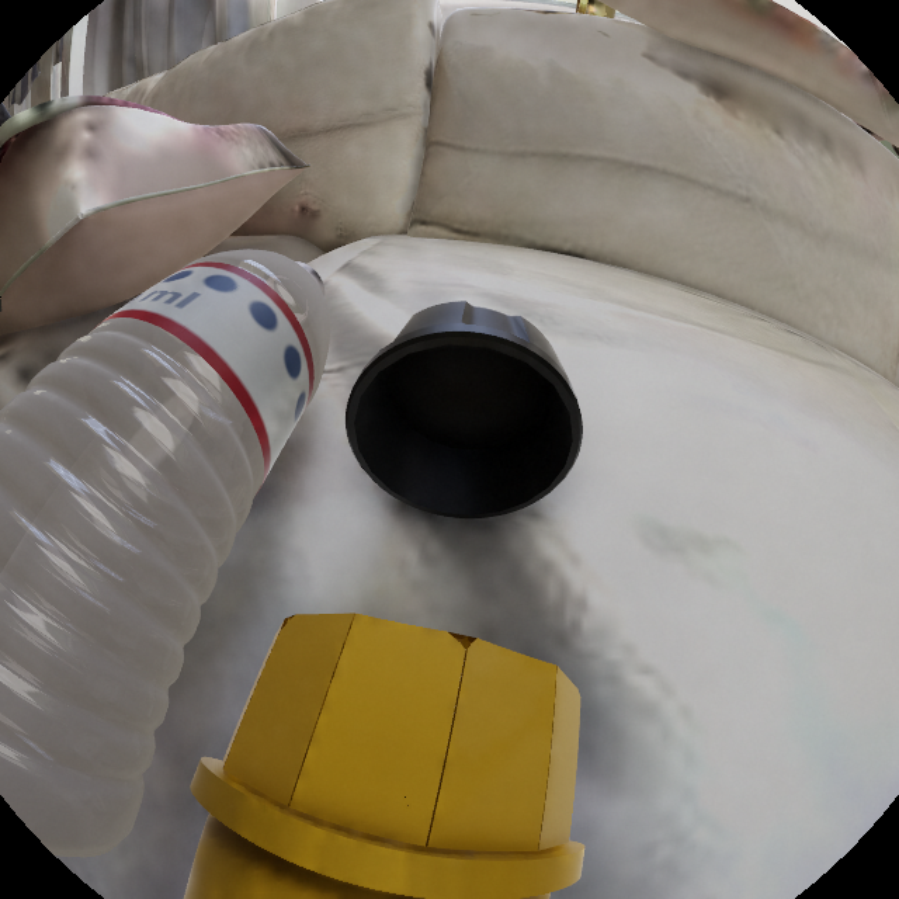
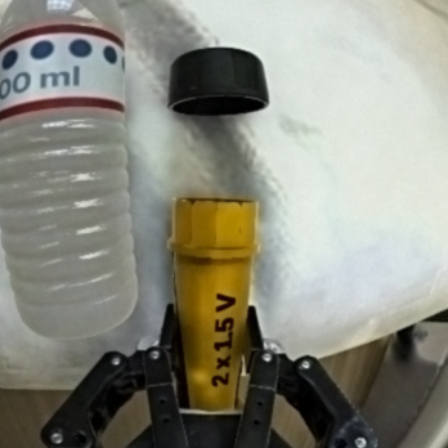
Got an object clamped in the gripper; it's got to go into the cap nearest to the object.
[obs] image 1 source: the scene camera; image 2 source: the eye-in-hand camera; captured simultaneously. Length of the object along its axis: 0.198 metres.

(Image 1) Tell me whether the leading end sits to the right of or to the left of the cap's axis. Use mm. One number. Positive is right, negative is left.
-1.8
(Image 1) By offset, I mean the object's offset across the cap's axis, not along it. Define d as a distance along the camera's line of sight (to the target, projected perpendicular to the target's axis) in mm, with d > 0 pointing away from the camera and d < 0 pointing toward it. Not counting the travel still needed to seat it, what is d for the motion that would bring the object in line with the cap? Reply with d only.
-5.1
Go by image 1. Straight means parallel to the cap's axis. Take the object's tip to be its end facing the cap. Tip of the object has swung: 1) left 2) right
2
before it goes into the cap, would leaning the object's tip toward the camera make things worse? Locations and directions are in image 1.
no
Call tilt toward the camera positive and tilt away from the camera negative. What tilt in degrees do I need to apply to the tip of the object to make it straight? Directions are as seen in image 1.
+2.2°
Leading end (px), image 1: (421, 685)
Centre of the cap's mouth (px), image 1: (461, 444)
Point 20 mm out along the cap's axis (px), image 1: (453, 518)
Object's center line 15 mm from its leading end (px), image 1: (399, 778)
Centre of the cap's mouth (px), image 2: (218, 107)
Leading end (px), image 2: (215, 199)
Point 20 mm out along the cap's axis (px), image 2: (220, 144)
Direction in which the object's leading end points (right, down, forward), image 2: [0.03, -0.98, -0.21]
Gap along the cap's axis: 49.0 mm
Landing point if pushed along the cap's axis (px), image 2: (211, 108)
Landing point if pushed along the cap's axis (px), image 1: (451, 460)
